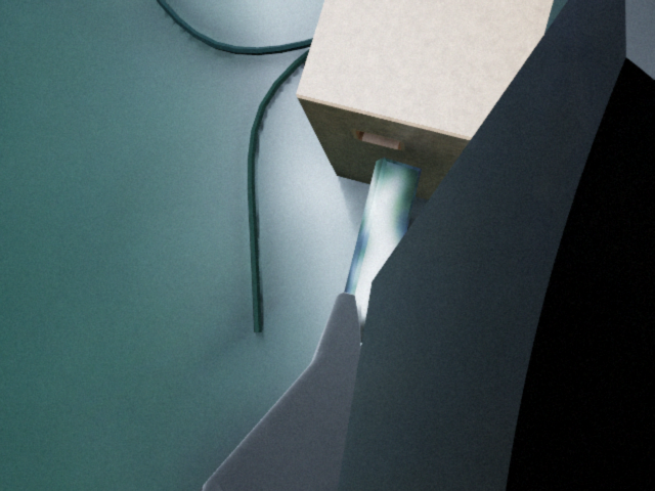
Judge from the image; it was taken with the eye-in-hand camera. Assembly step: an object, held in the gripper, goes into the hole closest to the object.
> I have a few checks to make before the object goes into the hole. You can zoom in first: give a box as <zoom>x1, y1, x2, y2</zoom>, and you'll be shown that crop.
<zoom>230, 90, 500, 360</zoom>
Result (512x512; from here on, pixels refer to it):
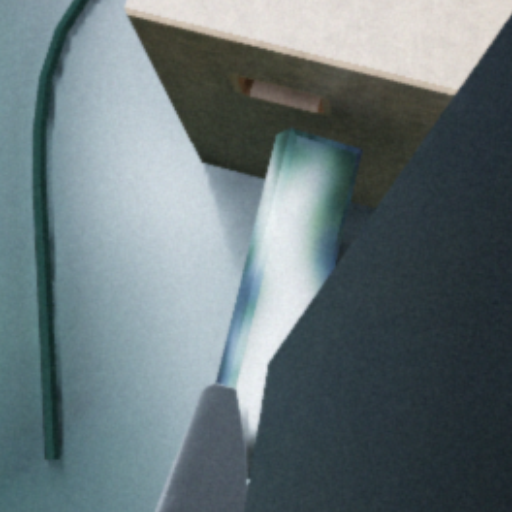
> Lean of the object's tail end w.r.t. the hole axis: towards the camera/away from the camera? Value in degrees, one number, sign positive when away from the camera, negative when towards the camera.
0
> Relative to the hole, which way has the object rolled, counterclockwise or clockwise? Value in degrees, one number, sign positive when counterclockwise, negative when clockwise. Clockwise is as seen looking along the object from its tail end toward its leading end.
-22
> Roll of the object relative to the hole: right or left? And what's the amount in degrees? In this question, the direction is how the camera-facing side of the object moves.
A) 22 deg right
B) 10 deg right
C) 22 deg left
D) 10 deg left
A
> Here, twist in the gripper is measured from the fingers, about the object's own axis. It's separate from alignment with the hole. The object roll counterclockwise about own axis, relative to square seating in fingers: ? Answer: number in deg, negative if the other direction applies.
-6
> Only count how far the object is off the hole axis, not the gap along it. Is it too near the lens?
Yes
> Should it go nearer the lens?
No
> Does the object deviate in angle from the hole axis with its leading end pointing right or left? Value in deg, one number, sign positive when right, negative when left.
0
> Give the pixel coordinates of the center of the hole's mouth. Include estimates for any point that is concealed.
(280, 95)
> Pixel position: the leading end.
(320, 140)
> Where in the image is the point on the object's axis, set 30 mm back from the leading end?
(246, 386)
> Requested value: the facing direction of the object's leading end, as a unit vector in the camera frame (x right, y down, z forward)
[0.29, -0.95, 0.09]
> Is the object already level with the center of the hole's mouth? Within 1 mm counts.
no
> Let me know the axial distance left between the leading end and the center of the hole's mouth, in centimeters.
0.4 cm
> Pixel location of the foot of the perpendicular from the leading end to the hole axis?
(270, 129)
